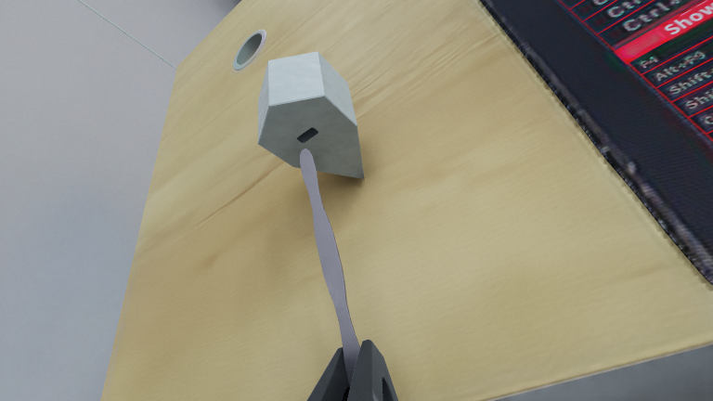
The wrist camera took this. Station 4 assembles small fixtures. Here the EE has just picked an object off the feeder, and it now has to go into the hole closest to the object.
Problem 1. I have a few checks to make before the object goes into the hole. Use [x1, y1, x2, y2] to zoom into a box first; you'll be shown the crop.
[240, 90, 380, 230]
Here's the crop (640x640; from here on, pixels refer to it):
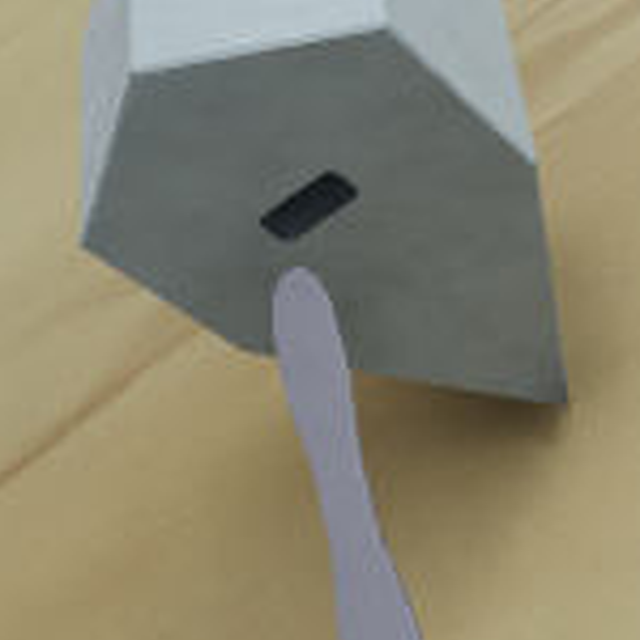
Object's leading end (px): [290, 270]
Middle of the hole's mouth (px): [308, 207]
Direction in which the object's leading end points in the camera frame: [-0.26, -0.88, 0.41]
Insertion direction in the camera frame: [-0.15, -0.81, 0.57]
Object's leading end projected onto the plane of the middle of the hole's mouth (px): [280, 156]
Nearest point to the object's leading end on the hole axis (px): [320, 319]
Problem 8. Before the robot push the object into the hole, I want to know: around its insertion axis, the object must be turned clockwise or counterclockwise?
Counterclockwise
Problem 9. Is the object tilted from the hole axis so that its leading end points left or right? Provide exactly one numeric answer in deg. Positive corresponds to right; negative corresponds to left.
-7
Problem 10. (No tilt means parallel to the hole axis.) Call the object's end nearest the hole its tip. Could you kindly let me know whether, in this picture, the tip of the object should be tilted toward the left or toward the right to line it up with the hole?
The tip should be tilted toward the right.
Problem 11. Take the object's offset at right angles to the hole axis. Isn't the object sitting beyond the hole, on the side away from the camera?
No
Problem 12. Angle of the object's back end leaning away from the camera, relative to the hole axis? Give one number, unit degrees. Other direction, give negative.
9
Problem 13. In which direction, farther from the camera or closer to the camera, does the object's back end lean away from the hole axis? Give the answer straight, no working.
Farther
